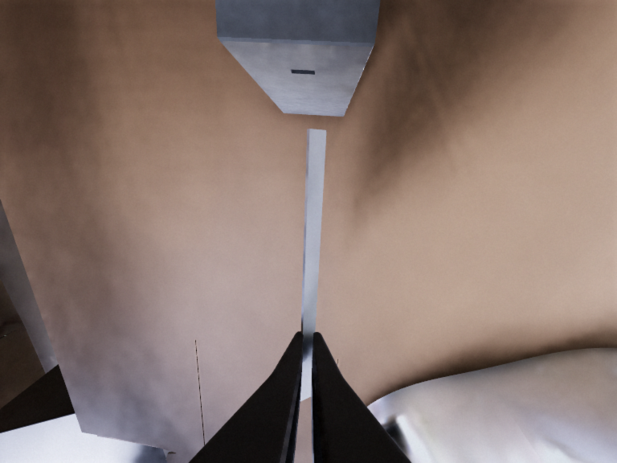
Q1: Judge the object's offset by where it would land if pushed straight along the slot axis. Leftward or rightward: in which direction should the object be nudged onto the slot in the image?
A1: Leftward
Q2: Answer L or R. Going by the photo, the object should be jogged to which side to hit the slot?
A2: L
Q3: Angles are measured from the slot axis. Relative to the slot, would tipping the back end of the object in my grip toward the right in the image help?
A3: No
